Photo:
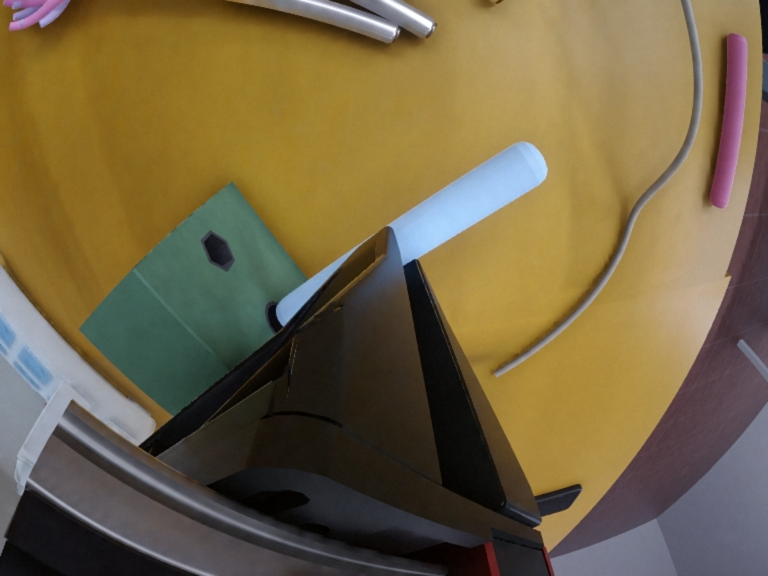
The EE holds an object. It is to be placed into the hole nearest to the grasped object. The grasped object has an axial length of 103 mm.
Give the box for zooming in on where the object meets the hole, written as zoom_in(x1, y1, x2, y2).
zoom_in(230, 280, 330, 380)
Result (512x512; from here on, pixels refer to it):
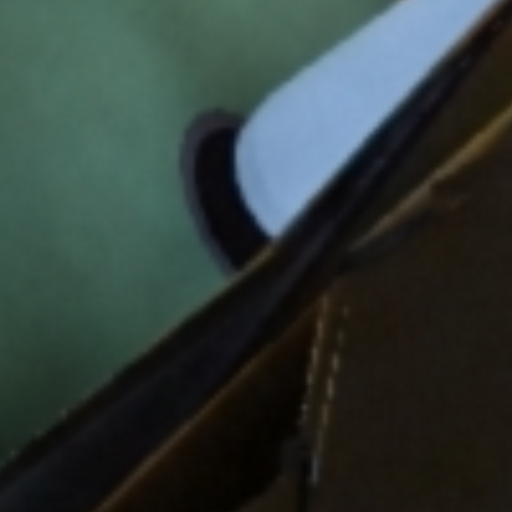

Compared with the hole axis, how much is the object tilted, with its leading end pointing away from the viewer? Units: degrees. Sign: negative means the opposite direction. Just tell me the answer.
9

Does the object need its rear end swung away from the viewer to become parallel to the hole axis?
yes

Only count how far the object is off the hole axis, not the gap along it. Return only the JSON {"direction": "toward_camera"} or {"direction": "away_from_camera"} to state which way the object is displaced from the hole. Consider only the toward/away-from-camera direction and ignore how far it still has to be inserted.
{"direction": "away_from_camera"}

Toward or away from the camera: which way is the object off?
Away from the camera

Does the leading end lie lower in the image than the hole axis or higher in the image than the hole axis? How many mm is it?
0 mm

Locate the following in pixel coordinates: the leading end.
(292, 191)

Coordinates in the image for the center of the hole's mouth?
(259, 214)

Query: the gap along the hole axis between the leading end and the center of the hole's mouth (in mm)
2

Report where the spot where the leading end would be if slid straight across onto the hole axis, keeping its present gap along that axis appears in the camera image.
(283, 201)

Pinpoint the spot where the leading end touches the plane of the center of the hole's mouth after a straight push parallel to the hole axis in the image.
(268, 203)
